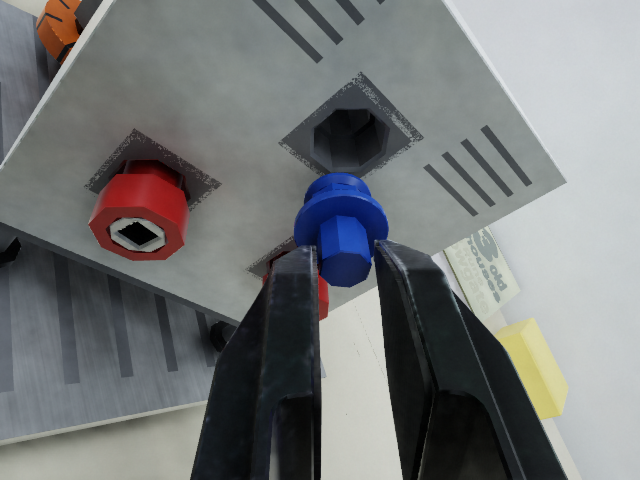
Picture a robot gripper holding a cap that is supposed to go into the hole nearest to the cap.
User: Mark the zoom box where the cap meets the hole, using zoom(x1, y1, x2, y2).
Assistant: zoom(150, 20, 470, 340)
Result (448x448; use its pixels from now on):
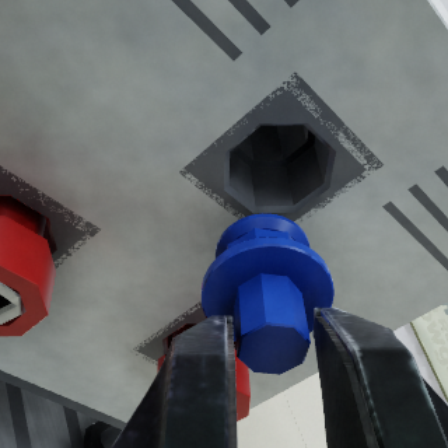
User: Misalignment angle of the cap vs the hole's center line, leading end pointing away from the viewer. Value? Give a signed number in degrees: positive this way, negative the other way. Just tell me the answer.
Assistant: 9
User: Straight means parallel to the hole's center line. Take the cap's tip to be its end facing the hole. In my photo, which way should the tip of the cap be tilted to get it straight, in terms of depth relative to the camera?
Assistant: Toward the camera
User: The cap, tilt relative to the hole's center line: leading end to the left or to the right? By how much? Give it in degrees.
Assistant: 0°
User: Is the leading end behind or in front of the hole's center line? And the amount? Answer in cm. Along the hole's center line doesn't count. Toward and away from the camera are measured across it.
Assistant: 0.97 cm behind
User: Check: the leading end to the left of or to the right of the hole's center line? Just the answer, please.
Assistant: left
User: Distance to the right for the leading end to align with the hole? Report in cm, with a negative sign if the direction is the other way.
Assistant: 0.55
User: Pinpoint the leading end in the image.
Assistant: [261, 248]
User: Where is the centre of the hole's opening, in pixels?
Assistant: [278, 169]
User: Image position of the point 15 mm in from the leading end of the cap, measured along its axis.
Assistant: [267, 298]
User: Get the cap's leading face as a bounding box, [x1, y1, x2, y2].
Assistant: [217, 209, 306, 283]
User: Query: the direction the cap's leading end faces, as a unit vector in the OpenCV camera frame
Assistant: [-0.04, -0.65, 0.76]
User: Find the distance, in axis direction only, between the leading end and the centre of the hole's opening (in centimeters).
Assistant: 1.04
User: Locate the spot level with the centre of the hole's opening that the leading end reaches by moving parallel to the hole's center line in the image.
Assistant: [257, 212]
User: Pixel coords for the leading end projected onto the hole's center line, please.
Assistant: [285, 205]
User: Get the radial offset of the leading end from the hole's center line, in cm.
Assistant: 1.11
